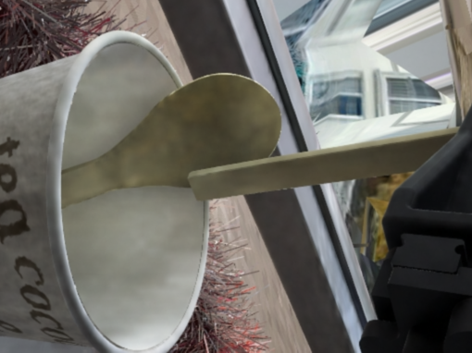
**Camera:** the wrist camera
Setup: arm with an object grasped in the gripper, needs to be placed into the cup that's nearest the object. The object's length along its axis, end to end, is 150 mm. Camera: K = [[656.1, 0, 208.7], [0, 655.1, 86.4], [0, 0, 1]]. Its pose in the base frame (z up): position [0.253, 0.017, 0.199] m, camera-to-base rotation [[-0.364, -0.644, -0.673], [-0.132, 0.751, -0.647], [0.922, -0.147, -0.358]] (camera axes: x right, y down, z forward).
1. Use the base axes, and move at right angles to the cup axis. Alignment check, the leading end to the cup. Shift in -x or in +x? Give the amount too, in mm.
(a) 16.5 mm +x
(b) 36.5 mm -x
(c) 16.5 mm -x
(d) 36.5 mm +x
a

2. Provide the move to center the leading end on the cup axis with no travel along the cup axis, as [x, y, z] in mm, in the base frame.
[16.5, 10.6, 0.0]
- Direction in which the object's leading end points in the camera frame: [-0.93, 0.20, 0.30]

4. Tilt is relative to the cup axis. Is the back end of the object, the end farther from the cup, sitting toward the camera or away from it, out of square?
Away from it

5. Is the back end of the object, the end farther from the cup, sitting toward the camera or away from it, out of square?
Away from it

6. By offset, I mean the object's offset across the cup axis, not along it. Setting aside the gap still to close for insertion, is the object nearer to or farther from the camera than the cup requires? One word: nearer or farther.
farther

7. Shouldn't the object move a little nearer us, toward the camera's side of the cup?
Yes
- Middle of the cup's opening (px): (146, 188)
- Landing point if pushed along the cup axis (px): (176, 188)
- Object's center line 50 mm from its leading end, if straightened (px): (361, 169)
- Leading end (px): (193, 186)
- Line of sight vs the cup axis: 62.5°
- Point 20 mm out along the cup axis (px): (213, 182)
